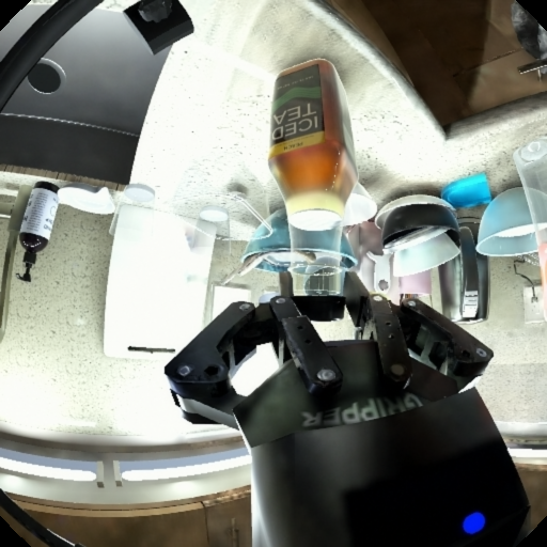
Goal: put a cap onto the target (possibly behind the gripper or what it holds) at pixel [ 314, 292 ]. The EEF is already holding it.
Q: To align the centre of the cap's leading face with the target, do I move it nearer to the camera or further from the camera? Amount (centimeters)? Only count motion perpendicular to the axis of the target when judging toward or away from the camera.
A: Unclear from this view: somewhere between 1.5 cm nearer and 1.4 cm further. A closer look or another angle would help.
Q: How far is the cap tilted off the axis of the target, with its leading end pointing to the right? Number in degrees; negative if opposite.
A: 0
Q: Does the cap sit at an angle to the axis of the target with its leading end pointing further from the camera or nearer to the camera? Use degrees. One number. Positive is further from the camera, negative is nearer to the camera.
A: -3
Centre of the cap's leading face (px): (316, 296)
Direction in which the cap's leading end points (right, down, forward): [0.03, -0.99, 0.12]
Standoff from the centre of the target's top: 0.3 cm
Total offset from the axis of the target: 0.2 cm
